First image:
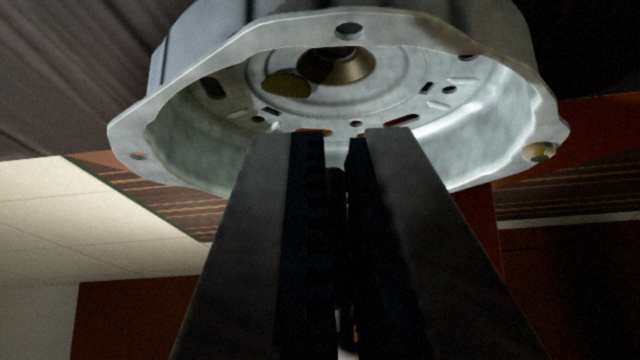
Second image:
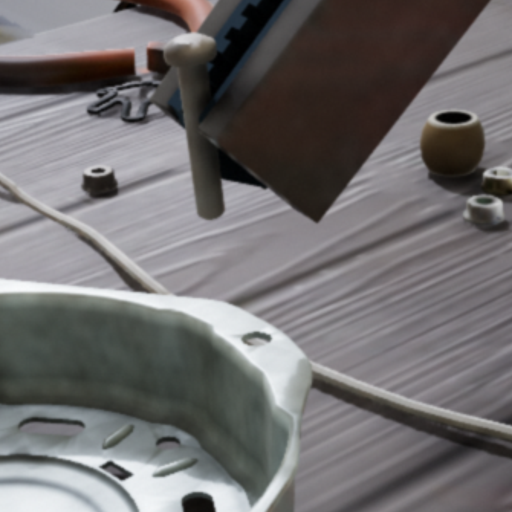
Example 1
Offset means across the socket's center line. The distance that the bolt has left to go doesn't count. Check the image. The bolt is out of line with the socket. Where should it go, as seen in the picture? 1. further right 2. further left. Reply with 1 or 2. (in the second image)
1
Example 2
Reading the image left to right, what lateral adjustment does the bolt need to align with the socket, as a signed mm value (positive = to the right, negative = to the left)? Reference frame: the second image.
+6.1 mm
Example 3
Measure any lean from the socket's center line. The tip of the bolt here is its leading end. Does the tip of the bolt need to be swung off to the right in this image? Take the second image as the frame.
No.
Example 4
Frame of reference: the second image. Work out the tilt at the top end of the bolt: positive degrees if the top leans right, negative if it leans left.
-4°
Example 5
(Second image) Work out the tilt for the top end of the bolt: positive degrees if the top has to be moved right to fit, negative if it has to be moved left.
+4°
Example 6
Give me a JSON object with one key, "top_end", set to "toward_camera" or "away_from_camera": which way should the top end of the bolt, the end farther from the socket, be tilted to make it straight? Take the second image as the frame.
{"top_end": "away_from_camera"}
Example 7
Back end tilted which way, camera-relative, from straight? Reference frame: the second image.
Toward the camera.
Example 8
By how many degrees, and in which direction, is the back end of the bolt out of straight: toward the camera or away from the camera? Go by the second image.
4°, toward the camera
